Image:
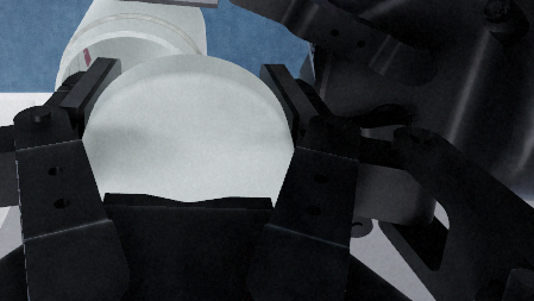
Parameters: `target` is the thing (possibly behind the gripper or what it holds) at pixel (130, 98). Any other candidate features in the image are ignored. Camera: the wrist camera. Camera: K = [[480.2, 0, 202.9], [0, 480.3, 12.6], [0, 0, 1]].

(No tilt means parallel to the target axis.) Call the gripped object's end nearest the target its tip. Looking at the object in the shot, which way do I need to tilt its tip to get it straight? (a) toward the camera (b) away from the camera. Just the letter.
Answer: a

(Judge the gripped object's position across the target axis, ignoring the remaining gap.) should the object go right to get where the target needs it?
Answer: no

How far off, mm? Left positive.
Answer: -17.9 mm
